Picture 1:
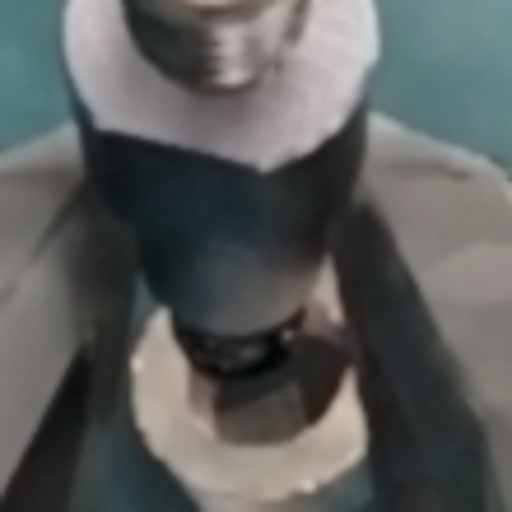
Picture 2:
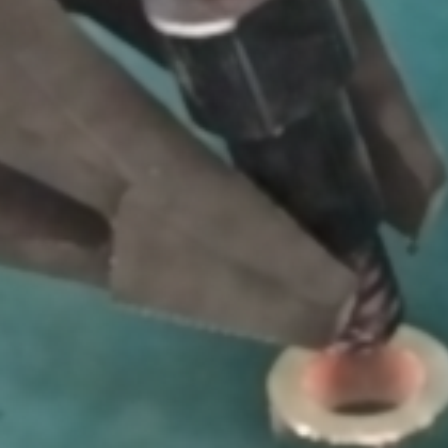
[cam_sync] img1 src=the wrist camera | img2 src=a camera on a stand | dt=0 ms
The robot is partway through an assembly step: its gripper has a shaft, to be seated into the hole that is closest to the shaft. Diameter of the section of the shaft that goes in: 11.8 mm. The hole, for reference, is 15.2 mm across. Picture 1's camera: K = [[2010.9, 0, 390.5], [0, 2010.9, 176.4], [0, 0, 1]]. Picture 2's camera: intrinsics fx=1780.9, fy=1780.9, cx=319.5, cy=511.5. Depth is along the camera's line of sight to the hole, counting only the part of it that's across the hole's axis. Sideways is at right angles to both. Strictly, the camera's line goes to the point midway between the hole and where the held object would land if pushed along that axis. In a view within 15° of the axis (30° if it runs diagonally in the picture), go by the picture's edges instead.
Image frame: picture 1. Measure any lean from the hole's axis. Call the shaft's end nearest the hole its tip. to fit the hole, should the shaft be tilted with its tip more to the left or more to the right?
right
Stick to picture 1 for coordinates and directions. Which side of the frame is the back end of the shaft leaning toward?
Right
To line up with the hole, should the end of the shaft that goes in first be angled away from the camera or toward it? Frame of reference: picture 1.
toward
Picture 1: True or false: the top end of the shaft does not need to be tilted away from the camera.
False
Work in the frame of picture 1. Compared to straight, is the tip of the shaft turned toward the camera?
No
